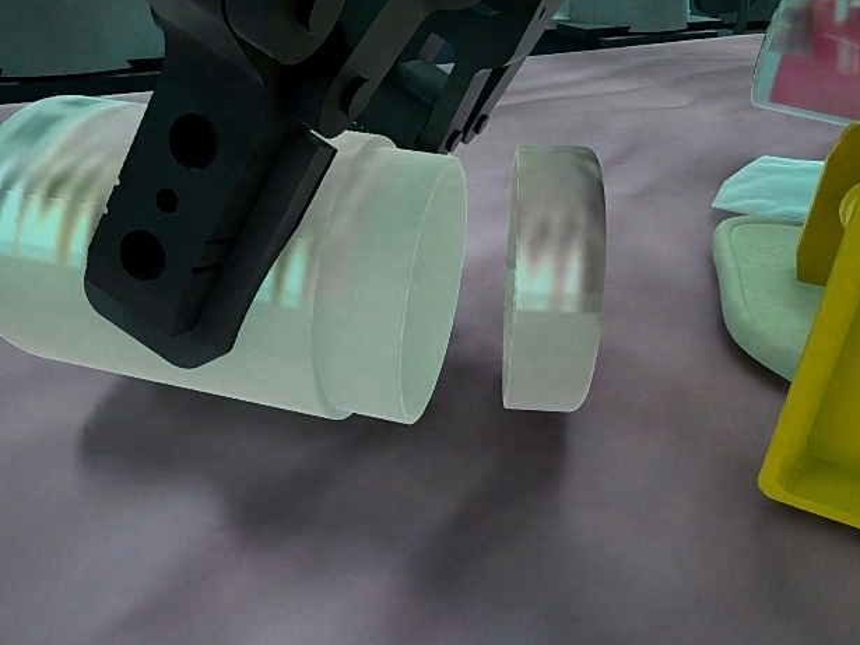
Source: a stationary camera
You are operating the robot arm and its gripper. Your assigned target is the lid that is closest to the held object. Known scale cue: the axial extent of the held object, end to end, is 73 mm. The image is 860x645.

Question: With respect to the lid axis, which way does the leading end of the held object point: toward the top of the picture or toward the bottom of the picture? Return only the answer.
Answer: down
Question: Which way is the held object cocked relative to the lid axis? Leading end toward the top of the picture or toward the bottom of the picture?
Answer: down
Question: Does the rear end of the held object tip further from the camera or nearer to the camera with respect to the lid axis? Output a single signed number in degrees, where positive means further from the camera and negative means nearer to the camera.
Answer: 6
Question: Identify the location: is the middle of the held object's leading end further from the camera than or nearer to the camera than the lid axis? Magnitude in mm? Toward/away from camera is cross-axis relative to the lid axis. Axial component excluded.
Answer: Unclear from this view: probably between 36.0 mm nearer and 7.0 mm nearer. A closer look or another angle would help.
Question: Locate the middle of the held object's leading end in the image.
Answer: [437, 292]
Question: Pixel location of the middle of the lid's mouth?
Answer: [509, 278]
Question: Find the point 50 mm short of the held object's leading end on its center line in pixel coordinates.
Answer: [180, 248]
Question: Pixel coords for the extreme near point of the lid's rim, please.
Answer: [515, 276]
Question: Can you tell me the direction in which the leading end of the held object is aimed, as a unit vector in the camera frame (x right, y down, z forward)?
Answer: [0.97, 0.18, -0.16]
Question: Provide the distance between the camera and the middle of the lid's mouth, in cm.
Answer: 12.2 cm
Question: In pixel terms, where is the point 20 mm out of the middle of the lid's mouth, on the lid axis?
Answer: [407, 274]
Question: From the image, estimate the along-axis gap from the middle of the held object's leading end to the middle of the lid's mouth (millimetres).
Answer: 12.8 mm
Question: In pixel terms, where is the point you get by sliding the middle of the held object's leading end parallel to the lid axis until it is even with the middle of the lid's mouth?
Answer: [511, 296]
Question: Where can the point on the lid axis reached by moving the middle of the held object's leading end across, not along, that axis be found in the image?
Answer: [443, 275]
